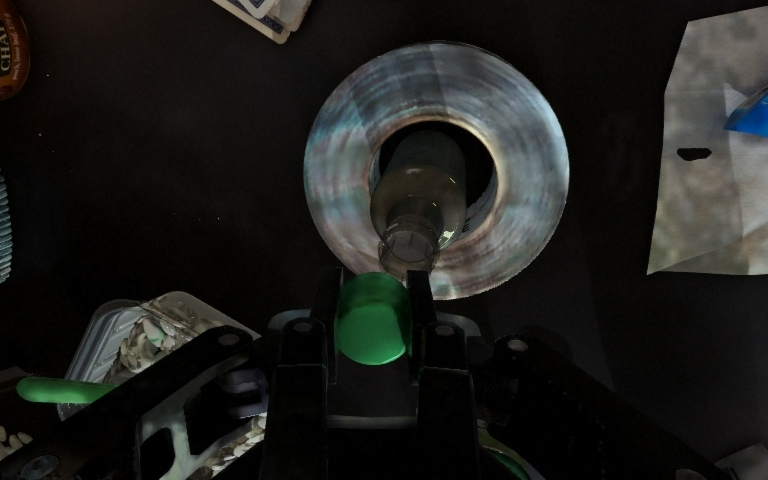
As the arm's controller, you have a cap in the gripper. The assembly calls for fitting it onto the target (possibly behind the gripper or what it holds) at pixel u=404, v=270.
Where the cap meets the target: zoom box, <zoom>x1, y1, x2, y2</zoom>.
<zoom>330, 220, 480, 370</zoom>
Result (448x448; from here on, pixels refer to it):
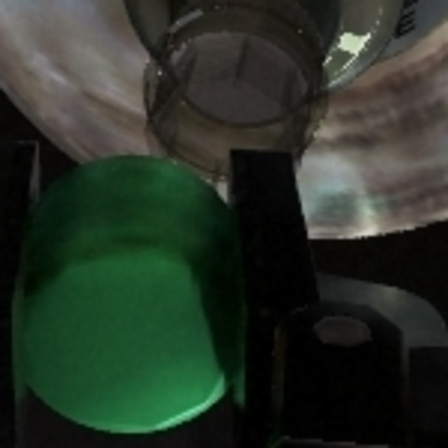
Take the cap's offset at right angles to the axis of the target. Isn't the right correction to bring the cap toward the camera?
Yes
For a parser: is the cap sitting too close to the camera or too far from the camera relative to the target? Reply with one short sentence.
It is too far from the camera.
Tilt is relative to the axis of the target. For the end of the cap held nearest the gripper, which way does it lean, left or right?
right
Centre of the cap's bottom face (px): x=131, y=248
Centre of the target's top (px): x=222, y=149
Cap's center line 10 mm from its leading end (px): x=130, y=297
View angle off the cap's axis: 32 degrees
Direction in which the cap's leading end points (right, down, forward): [-0.01, -0.42, 0.91]
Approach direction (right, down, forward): [0.14, -0.38, 0.91]
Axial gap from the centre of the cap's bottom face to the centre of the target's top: 2.16 cm
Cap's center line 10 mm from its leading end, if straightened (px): x=117, y=293
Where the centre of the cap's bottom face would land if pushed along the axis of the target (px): x=156, y=165
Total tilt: 9 degrees
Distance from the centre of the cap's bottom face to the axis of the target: 0.89 cm
